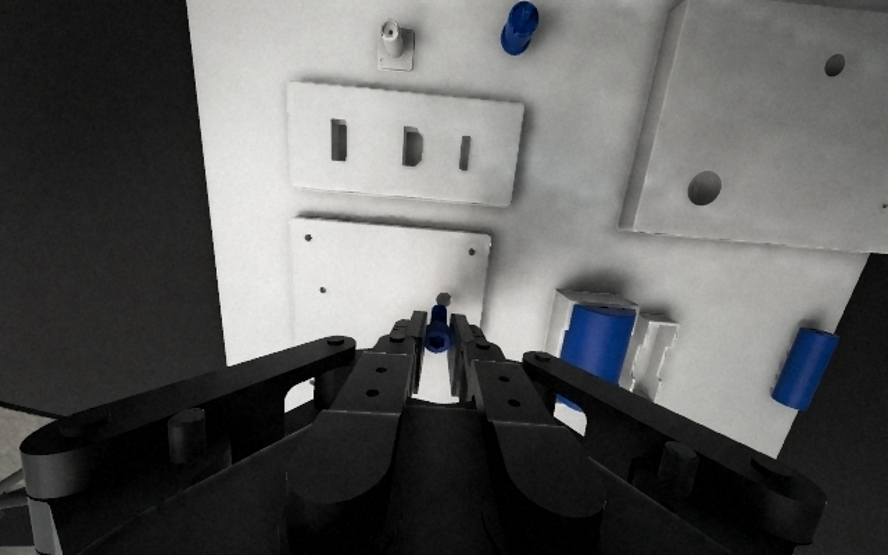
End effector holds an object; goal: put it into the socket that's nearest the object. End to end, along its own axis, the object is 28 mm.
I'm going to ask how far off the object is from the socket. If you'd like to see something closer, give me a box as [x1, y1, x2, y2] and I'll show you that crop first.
[380, 250, 520, 390]
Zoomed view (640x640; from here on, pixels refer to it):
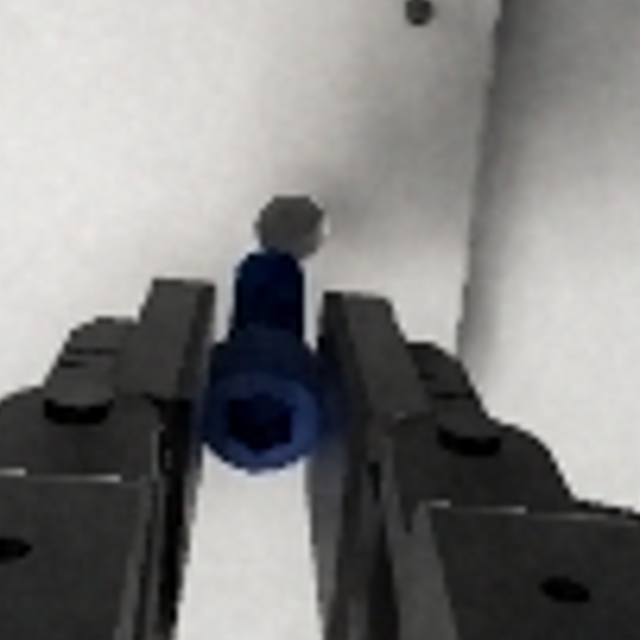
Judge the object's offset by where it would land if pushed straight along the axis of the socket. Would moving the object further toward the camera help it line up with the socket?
Yes
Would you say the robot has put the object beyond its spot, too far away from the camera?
Yes
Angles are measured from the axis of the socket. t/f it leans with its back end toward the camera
false
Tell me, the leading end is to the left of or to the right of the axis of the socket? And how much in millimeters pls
left, 3 mm
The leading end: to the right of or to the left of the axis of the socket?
left
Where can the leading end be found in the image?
(270, 275)
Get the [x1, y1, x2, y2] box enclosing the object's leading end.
[235, 245, 304, 305]
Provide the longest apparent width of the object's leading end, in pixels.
69 px
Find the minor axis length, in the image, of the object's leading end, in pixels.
59 px
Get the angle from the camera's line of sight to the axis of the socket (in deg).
18.5°
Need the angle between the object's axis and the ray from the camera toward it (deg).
31.5°
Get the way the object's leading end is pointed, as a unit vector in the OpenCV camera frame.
[0.02, -0.42, 0.91]
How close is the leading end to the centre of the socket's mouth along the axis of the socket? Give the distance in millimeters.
Can't tell exactly from this far: roughly 0 to 16 mm. A closer look would help.
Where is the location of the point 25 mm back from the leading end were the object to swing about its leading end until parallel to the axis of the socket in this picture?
(267, 363)
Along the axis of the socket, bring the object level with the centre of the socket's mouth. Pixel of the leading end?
(270, 246)
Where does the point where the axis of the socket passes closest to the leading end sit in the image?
(291, 256)
